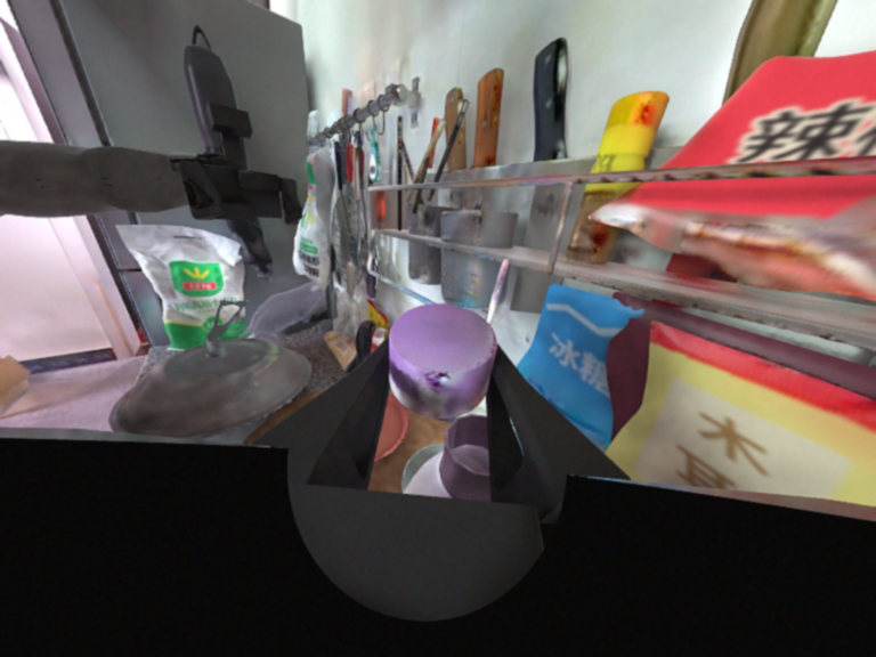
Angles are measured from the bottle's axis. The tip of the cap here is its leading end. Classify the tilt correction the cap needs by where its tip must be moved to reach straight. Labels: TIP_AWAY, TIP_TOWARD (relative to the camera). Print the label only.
TIP_TOWARD
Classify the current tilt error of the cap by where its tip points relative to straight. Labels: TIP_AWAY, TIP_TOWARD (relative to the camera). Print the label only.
TIP_AWAY
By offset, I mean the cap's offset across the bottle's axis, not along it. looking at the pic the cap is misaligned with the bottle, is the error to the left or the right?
to the left
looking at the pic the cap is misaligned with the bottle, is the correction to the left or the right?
to the right
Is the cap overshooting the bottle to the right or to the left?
left
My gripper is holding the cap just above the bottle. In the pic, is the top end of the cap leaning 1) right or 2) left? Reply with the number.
1
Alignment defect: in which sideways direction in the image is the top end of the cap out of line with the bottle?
Right
